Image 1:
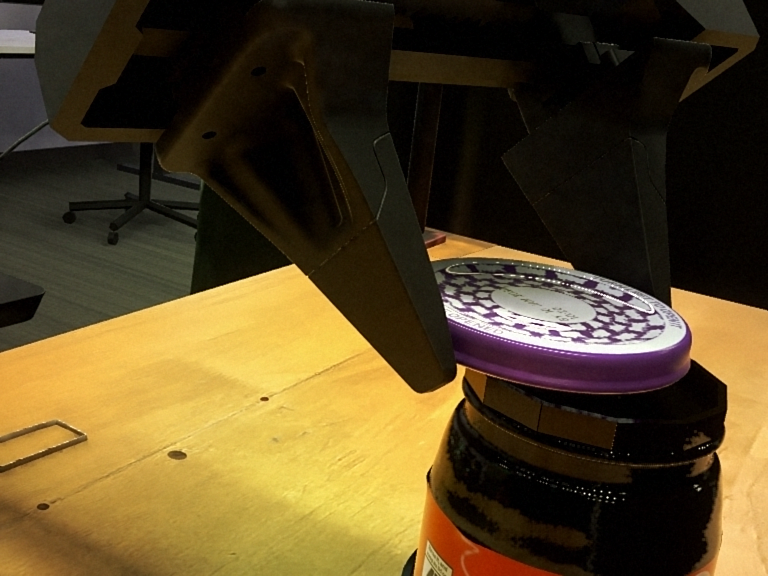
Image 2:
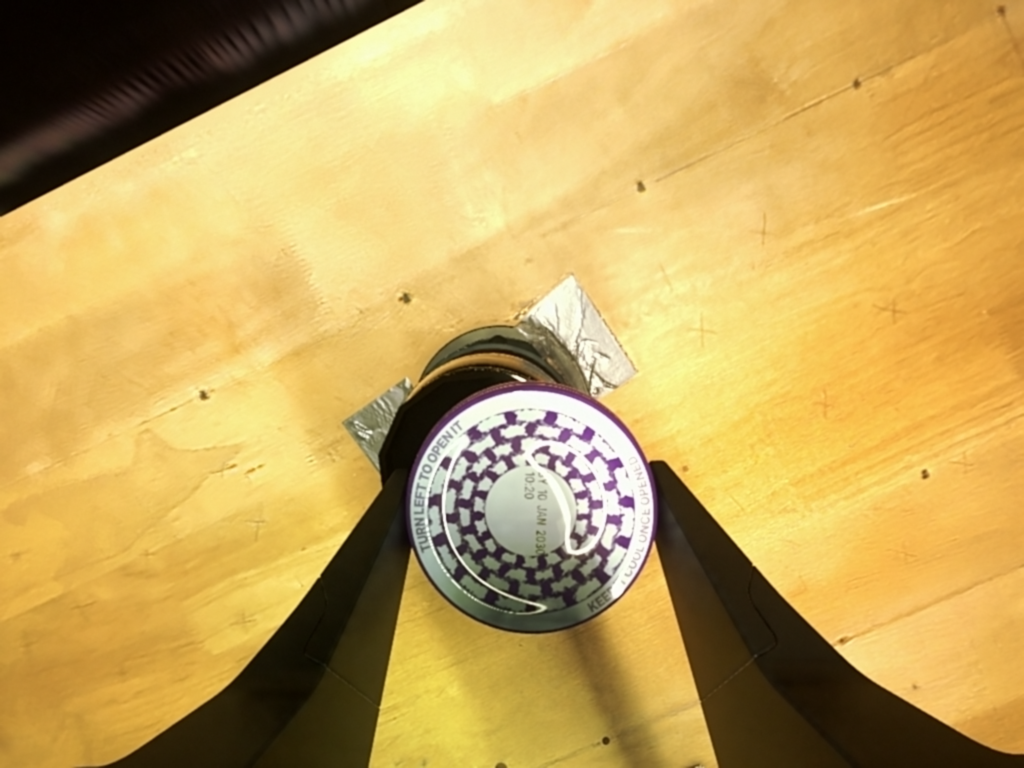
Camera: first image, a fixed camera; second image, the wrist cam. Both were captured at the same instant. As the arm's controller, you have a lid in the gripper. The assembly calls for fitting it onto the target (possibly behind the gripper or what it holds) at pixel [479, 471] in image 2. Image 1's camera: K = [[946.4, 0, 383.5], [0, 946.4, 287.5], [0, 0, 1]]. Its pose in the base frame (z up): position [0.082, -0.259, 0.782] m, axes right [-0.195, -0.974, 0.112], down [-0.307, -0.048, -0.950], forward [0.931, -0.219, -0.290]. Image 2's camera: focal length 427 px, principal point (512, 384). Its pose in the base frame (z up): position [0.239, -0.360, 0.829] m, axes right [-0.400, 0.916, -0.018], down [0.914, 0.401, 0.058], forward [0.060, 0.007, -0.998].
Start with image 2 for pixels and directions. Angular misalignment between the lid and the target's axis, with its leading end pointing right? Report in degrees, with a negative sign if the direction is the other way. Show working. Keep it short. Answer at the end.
Leading end at (530, 502)
10 mm back along its center line: (530, 515)
If it were straight, that would be at (531, 516)
The difference has a component of 0.5 px left
At about 3.96 px/mm, that's 0.5 / 3.96 = 0.1 mm
Its tail end leans asin(0.1 / 10) = 1° that way, so its leading end points right
Final answer: 1
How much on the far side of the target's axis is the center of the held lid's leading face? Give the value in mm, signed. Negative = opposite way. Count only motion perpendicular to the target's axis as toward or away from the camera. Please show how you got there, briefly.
Image 2: leading end at (530, 502), target at (479, 471)
Image 1: leading end at (537, 331), target at (597, 367)
Let g be the gap along the axis, d the offset away from image 2's camera, and s the offset to the right in image 2
s ≈ 15.6 mm
In image 2 it looks 3.3 mm out along the axis: 0.27 g + 0.94 d - 0.21 s = 3.3
In image 1 it looks 5.4 mm out along the axis: 0.94 g + 0.24 d - 0.23 s = 5.4
Solving: g = 8.4 mm, d = 4.6 mm
Final answer: 4.6
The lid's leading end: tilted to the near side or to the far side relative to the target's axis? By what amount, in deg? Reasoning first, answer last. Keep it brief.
If it were straight, the lid would be seen about 19° from end-on
It's seen about 18° from end-on
Its tail end leans 19 - 18 = 1° to the near side, so its leading end points to the far side
Final answer: far side, 1 degree
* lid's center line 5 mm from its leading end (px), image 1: (541, 310)
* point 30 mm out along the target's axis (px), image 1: (620, 244)
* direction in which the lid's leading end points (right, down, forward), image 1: [-0.13, 0.94, 0.30]
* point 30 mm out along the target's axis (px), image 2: (466, 506)
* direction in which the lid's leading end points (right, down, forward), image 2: [0.03, -0.03, 1.00]
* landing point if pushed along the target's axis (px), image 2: (529, 493)
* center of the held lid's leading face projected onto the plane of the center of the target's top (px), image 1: (532, 365)
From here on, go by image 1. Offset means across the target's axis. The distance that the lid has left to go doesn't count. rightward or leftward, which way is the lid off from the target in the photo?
leftward
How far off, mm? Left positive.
14.6 mm
